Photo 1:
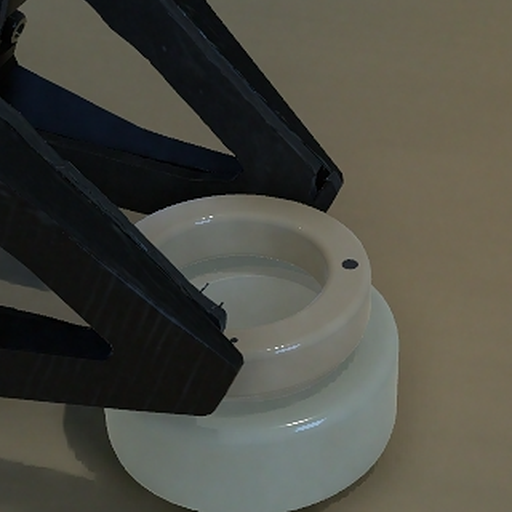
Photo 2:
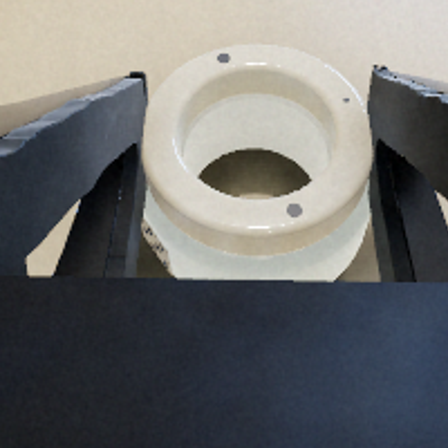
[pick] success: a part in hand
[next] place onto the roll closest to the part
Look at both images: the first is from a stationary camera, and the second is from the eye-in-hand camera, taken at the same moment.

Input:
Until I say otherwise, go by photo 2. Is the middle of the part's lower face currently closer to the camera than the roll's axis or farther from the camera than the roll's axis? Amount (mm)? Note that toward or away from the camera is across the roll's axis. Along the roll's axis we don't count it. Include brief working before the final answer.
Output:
Photo 2: leading end at (255, 155), roll at (255, 155)
Photo 1: leading end at (237, 312), roll at (249, 329)
Let g be the gap along the axis, d the offset away from photo 2's camera, and s the offset to the right in photo 2
s ≈ 0.0 mm
In photo 2 it looks 0.1 mm out along the axis: 0.55 g + 0.84 d = 0.1
In photo 1 it looks 2.6 mm out along the axis: 0.77 g - 0.26 d - 0.59 s = 2.6
Solving: g = 2.8 mm, d = -1.7 mm
Final answer: 1.7 mm closer

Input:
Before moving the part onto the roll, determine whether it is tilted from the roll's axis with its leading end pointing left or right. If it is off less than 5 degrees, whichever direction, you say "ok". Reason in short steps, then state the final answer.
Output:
Leading end at (255, 155)
10 mm back along its center line: (255, 121)
If it were straight, that would be at (256, 121)
The difference has a component of 0.7 px left
At about 6.16 px/mm, that's 0.7 / 6.16 = 0.1 mm
Its rear end leans asin(0.1 / 10) = 1° that way, so its leading end points right
Final answer: ok

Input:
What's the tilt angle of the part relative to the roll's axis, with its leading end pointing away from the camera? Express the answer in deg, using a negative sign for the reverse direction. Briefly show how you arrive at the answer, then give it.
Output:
If it were straight, the part would be seen about 33° from end-on
It's seen about 33° from end-on
Its rear end leans 33 - 33 = 0°
Final answer: 0
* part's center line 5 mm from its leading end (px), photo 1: (236, 284)
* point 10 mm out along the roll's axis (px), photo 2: (256, 122)
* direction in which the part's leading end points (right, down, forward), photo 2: [0.05, 0.63, 0.78]
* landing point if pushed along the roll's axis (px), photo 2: (255, 163)
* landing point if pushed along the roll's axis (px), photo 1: (238, 327)

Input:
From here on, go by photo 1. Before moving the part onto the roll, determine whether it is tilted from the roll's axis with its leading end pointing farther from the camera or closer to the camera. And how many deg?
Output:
0 degrees

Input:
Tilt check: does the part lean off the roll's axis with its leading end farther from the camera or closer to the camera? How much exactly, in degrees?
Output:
0 degrees
